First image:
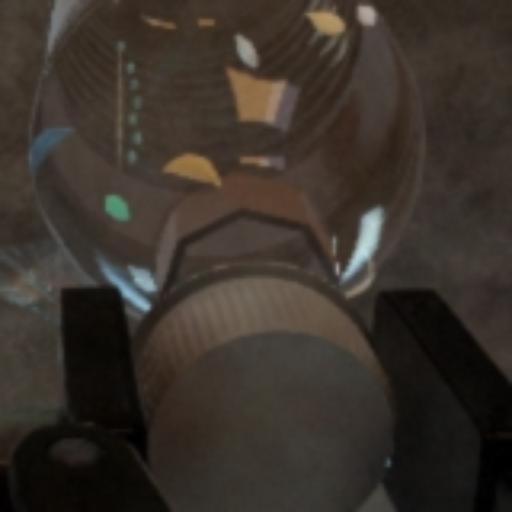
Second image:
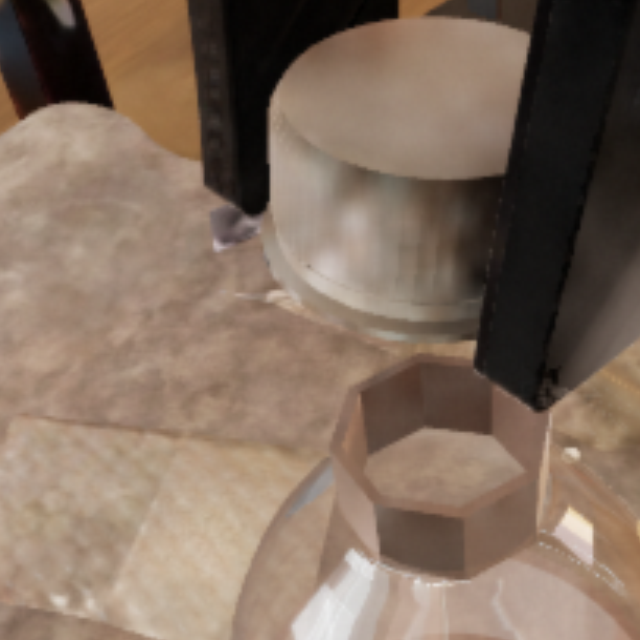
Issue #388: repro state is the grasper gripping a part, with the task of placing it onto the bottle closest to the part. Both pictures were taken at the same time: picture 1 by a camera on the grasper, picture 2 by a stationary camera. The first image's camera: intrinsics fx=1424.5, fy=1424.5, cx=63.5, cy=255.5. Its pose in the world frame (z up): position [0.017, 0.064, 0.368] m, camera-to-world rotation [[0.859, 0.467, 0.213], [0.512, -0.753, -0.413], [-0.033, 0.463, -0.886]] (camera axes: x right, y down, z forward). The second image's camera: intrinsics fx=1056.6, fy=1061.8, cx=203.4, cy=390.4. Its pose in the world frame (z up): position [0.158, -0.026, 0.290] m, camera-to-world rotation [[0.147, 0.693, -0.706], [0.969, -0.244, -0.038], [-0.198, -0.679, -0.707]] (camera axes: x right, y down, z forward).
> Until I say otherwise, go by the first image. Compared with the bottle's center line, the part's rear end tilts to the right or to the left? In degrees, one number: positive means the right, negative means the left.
6
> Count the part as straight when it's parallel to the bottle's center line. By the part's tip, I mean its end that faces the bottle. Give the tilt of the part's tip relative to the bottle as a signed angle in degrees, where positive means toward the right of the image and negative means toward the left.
-6°
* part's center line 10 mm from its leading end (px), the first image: (262, 419)
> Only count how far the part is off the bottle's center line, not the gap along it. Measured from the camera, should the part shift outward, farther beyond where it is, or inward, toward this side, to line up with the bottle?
Outward
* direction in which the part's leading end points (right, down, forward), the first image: [-0.04, -0.36, 0.93]
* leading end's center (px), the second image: (420, 237)
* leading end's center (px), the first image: (247, 379)
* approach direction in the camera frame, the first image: [0.03, -0.46, 0.89]
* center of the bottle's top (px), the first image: (249, 289)
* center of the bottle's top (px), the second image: (438, 429)
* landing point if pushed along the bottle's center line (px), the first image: (232, 279)
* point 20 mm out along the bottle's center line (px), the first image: (262, 368)
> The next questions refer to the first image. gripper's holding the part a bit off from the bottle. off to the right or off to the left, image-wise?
to the left
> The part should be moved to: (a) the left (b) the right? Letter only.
b
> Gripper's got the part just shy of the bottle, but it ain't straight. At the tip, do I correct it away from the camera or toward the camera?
Toward
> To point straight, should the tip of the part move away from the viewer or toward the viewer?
toward
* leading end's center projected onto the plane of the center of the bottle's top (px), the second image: (432, 411)
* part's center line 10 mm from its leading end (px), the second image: (429, 146)
